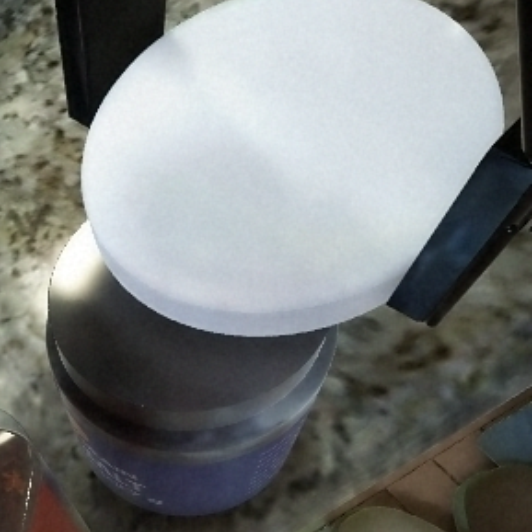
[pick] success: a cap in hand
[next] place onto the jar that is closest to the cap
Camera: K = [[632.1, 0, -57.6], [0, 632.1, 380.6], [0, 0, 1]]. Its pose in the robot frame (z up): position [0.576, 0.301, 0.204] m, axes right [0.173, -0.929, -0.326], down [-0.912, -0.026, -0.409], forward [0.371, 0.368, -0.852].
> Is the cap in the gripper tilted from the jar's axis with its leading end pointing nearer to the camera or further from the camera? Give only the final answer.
Further
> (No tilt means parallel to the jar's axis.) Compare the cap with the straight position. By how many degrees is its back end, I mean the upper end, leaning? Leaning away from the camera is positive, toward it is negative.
-9°
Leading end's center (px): [263, 173]
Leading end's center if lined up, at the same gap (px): [181, 235]
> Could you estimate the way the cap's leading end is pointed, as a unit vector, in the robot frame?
[0.15, -0.05, -0.99]
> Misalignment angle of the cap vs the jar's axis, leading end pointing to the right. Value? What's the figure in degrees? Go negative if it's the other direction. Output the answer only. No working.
2
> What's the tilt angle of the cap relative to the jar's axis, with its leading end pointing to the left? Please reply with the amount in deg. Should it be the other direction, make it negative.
-2
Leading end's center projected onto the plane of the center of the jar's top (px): [254, 230]
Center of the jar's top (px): [181, 284]
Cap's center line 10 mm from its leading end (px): [266, 142]
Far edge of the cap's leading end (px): [271, 28]
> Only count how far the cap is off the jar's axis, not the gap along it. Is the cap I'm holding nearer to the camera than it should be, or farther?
It's farther than it should be.
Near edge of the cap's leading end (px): [254, 338]
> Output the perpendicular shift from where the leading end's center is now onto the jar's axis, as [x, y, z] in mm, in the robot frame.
[-13.0, 14.2, 0.0]
